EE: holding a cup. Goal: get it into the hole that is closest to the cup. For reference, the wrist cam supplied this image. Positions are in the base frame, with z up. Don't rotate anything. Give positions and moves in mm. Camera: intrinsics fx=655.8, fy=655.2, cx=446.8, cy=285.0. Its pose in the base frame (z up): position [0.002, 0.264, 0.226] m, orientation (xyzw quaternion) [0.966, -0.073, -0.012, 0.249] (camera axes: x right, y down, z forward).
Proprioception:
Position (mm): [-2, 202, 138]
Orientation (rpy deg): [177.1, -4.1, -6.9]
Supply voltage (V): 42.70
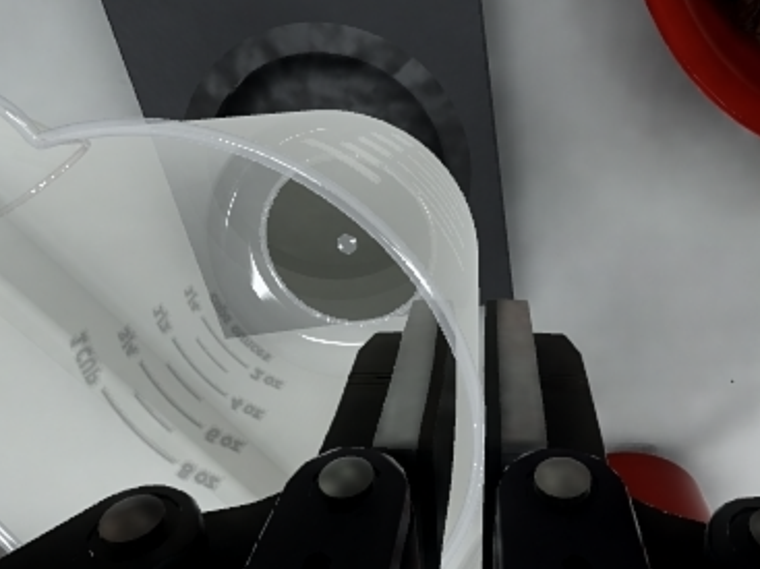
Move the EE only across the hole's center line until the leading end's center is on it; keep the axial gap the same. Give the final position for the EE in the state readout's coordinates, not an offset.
[-12, 207, 138]

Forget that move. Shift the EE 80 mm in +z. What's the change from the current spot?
[0, 0, 80]
